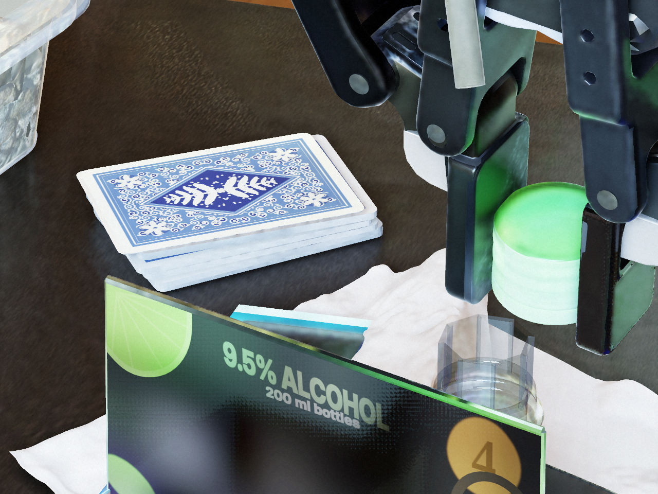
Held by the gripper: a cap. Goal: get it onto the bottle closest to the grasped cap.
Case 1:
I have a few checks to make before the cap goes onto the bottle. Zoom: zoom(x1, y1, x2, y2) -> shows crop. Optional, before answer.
zoom(338, 120, 658, 440)
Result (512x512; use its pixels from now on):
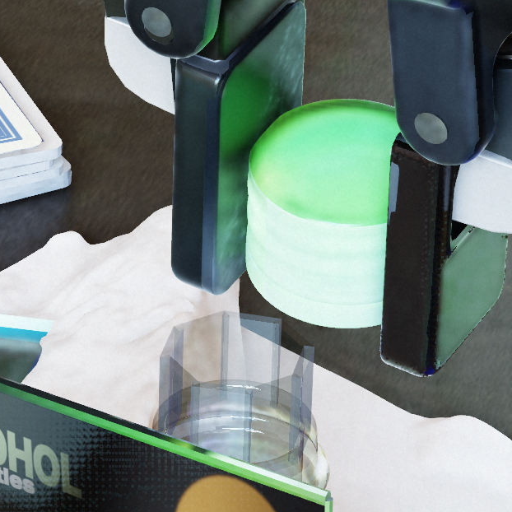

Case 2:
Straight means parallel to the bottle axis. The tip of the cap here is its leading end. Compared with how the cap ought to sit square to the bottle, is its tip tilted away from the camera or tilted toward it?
Away from the camera

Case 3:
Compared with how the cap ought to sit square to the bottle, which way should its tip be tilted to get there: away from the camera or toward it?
Toward it
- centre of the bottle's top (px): (237, 352)
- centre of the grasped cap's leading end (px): (344, 262)
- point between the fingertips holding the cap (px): (338, 286)
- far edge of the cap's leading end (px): (346, 198)
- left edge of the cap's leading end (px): (245, 259)
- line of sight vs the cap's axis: 48 deg
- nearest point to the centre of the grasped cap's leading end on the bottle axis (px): (239, 261)
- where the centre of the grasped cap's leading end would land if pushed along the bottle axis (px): (340, 353)
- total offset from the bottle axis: 14 mm
